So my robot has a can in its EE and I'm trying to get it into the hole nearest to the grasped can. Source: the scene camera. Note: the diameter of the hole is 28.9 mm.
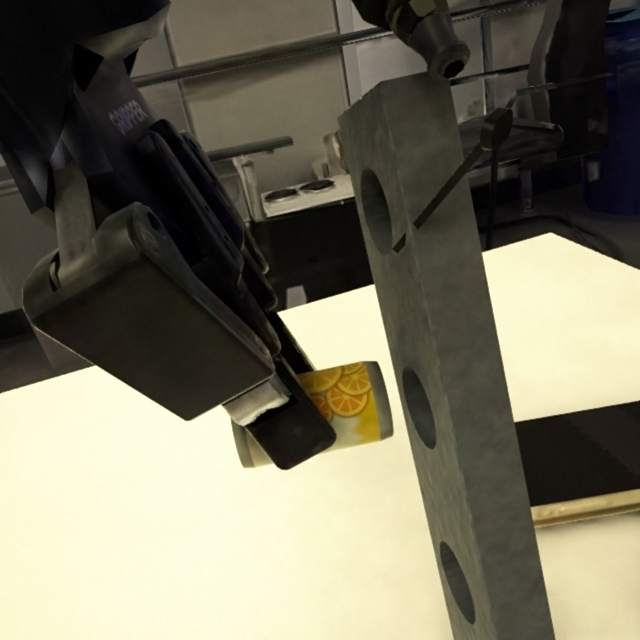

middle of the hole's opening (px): (418, 407)
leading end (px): (384, 398)
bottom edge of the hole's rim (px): (431, 449)
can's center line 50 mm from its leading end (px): (240, 428)
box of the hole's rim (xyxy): [402, 366, 436, 449]
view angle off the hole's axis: 75°
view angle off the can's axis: 84°
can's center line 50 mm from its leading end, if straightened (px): (241, 440)
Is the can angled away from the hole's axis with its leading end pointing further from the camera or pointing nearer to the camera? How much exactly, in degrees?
nearer, 6°
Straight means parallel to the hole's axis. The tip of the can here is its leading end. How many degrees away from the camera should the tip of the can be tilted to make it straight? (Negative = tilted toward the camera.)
6°
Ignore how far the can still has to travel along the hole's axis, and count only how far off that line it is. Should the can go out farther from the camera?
No
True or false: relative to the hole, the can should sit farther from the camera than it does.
False
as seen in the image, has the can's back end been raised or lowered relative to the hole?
it's been raised.
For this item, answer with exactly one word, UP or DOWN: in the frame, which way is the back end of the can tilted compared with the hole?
UP
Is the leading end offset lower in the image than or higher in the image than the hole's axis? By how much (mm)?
higher, 6.2 mm
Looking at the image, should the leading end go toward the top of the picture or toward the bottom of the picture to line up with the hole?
down
